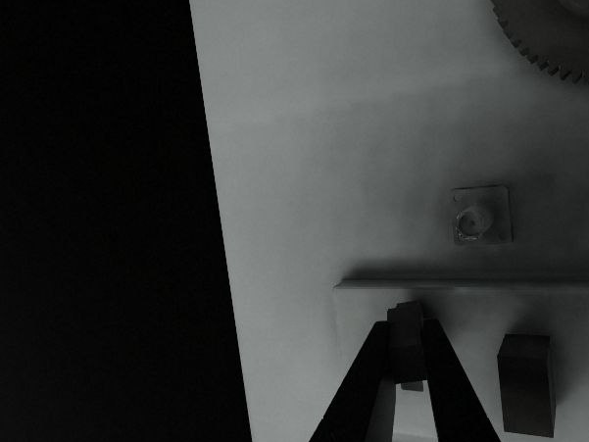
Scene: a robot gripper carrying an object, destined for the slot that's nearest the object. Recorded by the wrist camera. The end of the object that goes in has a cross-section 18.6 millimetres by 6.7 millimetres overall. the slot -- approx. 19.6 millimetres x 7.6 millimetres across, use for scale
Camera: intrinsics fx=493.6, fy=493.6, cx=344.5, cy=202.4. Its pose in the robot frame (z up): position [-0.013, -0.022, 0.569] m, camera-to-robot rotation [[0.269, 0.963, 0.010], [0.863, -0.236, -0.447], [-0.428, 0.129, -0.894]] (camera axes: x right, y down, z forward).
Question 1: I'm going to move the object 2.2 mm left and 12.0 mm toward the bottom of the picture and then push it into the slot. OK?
No. Tilt the object's back end 14° left and 3° toward the bottom of the picture, pivoting on its leading end. Turn it 6° clockwise, as seen from its back end. Then make that move, and guide it straight in.
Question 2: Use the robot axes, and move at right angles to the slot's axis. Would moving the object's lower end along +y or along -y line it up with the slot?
-y
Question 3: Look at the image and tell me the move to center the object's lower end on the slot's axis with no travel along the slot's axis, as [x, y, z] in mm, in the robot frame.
[10.8, -5.6, 0.0]
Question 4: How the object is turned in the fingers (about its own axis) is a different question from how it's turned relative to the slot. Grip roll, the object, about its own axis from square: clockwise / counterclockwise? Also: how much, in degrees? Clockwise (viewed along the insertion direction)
Counterclockwise, 6°
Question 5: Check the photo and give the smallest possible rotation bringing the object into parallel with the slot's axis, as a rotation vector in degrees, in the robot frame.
[14, -1, 0]
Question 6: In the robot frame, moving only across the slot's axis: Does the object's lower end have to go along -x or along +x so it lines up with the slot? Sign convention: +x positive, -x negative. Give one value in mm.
10.8
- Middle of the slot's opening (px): [409, 361]
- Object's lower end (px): [413, 330]
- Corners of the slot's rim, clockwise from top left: [394, 331], [417, 332], [423, 391], [401, 389]
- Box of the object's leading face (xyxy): [396, 300, 430, 360]
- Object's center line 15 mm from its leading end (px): [410, 348]
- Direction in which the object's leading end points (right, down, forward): [0.19, -0.09, 0.98]
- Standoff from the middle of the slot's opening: 3.0 mm
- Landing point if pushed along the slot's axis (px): [416, 327]
